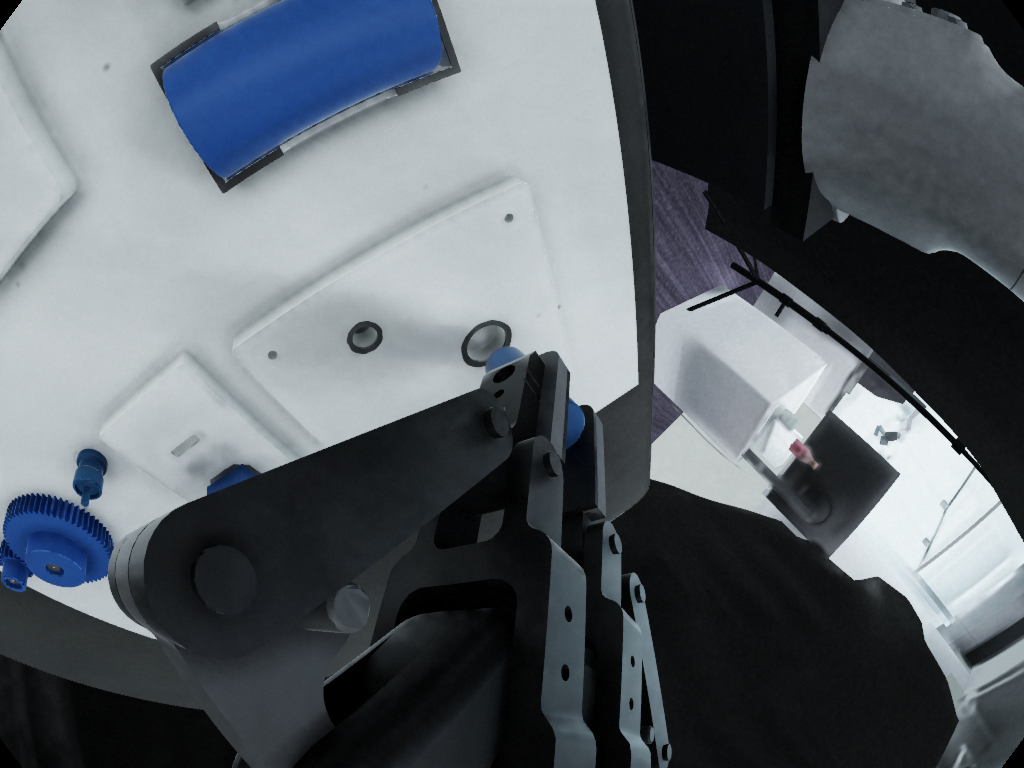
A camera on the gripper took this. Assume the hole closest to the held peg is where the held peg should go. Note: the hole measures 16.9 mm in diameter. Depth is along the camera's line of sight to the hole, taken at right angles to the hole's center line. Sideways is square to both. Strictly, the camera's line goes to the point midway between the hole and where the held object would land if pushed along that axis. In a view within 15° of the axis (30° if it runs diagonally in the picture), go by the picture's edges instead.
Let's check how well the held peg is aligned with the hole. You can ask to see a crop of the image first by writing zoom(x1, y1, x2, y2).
zoom(440, 300, 540, 400)
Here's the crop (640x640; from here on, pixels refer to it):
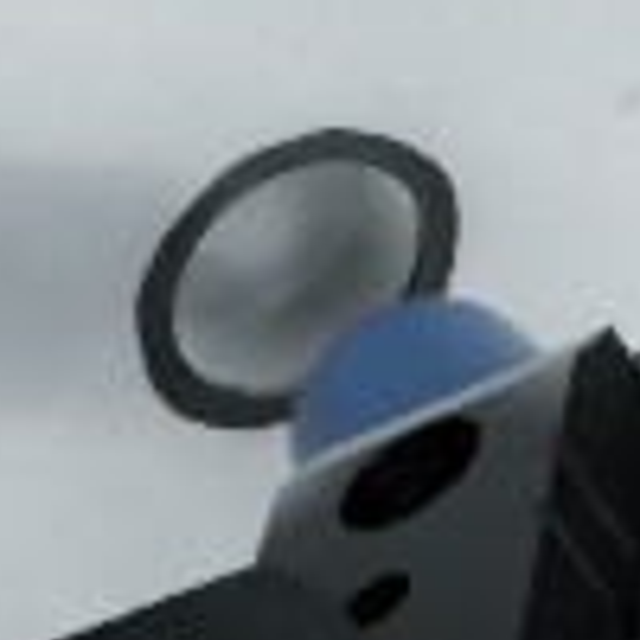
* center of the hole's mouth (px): [301, 281]
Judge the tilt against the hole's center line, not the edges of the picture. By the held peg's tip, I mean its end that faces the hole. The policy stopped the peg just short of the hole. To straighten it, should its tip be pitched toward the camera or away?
Its tip should be pitched toward the camera.
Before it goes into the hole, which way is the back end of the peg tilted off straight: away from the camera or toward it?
The back end is tilted 22° toward the camera.
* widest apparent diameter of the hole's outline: 279 px
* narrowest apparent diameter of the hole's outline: 200 px
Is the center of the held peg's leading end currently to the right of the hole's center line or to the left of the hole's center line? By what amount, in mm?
right, 0.3 mm
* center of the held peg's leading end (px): [422, 426]
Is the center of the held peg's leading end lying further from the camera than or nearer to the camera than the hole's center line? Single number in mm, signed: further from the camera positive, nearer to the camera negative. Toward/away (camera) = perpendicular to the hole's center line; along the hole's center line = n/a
0.0
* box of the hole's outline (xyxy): [174, 162, 423, 394]
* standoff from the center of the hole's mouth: 15.7 mm
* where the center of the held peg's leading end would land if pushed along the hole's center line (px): [304, 278]
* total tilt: 23 degrees
